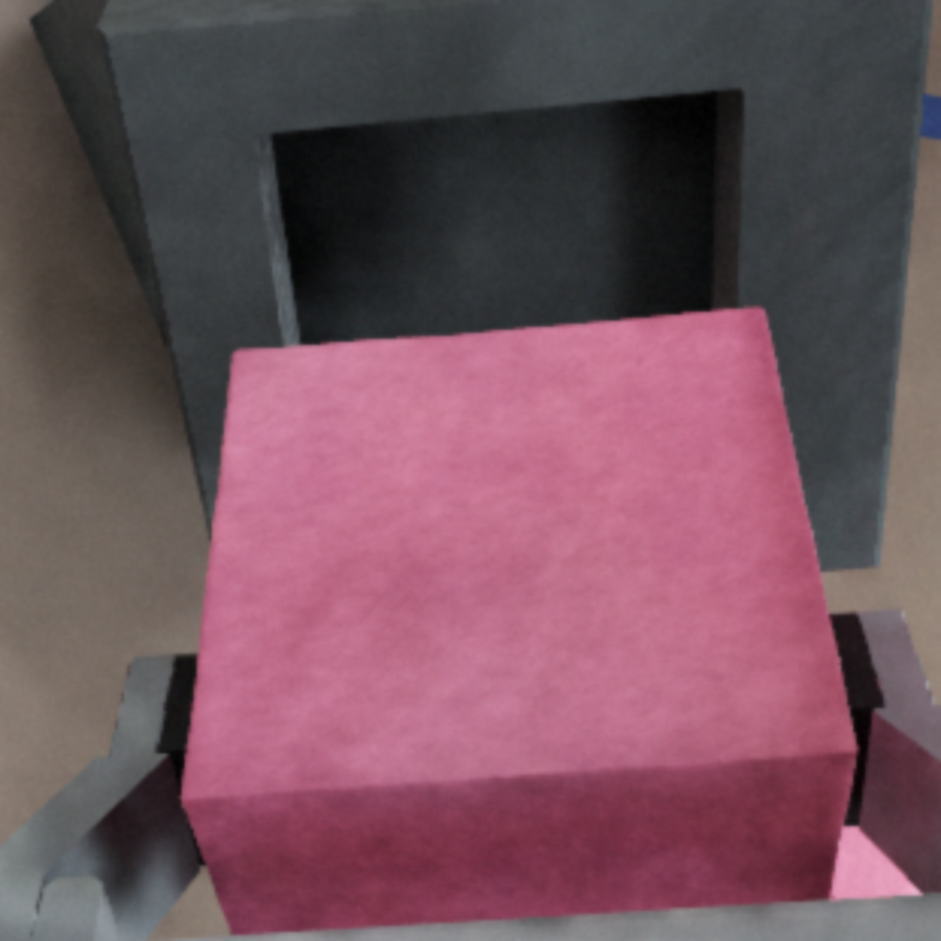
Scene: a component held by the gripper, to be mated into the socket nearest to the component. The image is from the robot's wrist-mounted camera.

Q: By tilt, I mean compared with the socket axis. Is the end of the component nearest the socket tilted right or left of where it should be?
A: right
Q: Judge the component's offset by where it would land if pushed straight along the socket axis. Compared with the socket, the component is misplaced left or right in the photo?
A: Left
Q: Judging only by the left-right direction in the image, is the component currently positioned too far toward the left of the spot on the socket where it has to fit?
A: Yes
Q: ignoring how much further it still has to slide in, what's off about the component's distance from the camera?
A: it's too far
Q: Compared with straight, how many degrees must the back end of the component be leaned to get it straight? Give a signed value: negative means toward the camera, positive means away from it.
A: -12°
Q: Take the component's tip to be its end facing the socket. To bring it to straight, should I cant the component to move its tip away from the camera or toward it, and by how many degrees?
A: Tip away from the camera, 12°
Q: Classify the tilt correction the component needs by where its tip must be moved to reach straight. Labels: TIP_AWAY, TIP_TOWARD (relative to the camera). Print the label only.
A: TIP_AWAY
